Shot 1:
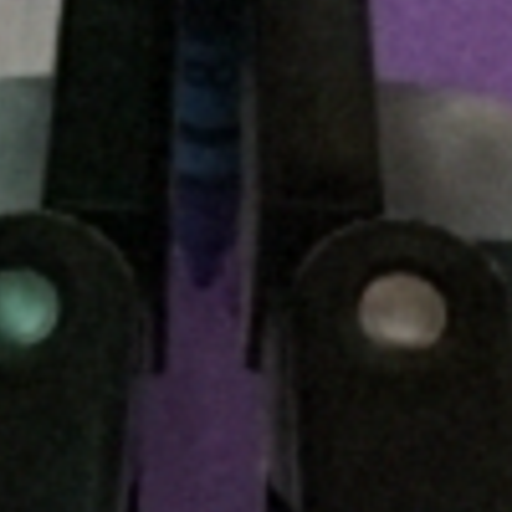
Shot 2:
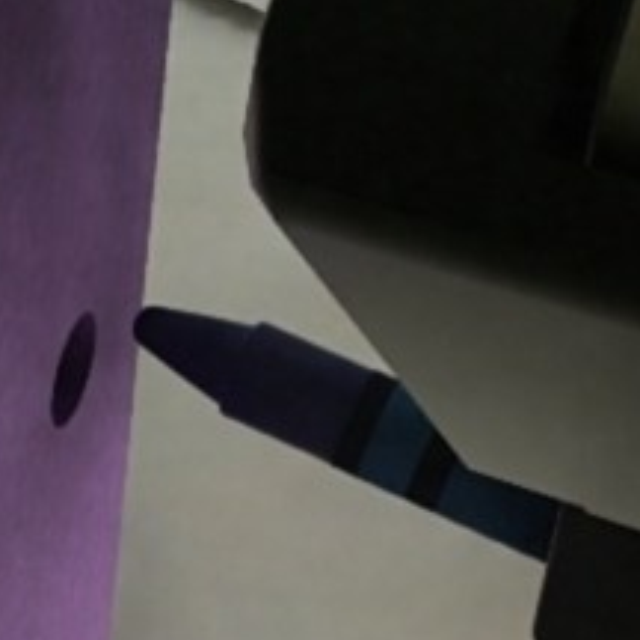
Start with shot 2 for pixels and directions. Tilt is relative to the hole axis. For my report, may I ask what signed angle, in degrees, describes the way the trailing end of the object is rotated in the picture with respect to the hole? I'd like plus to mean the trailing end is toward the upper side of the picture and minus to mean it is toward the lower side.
-9°

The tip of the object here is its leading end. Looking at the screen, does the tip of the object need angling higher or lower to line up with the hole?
Lower

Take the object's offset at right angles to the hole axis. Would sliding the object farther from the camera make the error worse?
Yes

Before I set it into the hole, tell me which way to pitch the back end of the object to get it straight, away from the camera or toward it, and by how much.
Toward the camera by 3°

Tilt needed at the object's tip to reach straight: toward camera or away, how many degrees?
Away, 3°

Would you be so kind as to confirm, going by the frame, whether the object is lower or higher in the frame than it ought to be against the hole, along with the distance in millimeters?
Higher, 4.9 mm

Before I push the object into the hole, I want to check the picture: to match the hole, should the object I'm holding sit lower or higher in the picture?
lower
